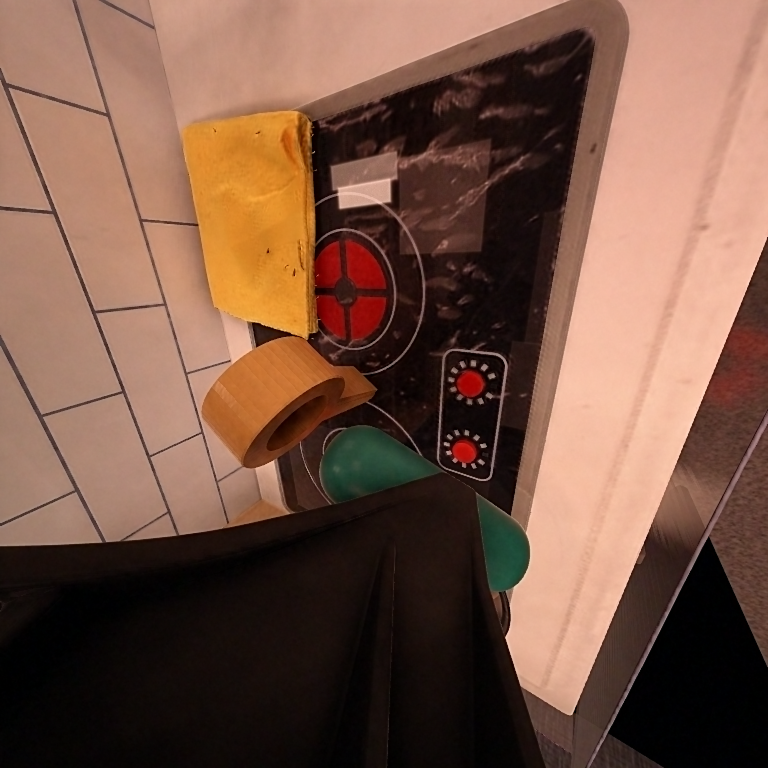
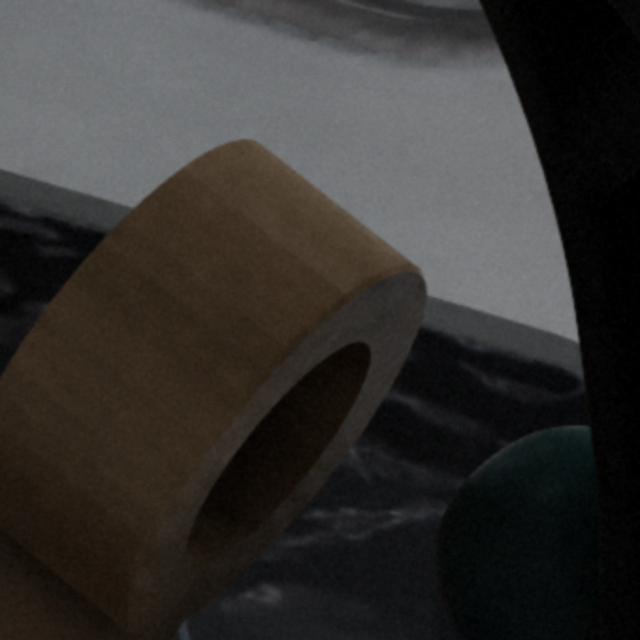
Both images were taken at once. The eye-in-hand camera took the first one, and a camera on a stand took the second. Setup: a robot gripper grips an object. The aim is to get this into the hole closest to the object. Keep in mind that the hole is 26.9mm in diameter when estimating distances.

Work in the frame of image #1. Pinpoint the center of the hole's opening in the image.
(299, 423)
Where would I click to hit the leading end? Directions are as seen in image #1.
(327, 445)
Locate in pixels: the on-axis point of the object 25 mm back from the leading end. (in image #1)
(396, 489)
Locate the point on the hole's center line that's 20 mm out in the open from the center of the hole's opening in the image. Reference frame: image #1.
(338, 464)
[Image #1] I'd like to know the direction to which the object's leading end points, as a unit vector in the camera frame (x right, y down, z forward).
[-0.84, -0.55, -0.06]
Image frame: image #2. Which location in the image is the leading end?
(489, 458)
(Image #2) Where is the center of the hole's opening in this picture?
(278, 454)
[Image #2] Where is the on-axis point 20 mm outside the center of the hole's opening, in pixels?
(440, 584)
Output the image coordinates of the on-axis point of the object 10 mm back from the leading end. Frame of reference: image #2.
(555, 541)
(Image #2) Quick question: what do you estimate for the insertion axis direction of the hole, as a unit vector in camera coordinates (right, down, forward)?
[-0.74, -0.60, 0.29]
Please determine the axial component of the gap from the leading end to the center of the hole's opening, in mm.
15.1
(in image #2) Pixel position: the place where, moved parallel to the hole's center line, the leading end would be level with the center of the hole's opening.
(368, 361)
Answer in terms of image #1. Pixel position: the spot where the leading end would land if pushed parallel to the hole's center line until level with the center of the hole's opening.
(295, 411)
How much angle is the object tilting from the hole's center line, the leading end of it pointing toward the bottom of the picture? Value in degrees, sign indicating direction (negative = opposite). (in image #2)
-13.4
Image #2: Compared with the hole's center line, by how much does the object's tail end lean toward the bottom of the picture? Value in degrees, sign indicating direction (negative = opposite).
13.4
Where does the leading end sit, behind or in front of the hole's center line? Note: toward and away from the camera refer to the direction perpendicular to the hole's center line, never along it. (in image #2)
Behind
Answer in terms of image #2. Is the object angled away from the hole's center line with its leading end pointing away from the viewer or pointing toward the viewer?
Toward
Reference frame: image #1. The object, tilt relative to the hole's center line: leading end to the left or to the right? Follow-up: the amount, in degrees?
14.1° left
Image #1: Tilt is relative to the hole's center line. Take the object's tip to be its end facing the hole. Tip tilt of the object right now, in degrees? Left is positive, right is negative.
+14.1°
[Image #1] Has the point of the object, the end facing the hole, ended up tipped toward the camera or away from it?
Toward the camera
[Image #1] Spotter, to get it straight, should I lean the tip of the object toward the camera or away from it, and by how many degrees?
Away from the camera, 10.6°
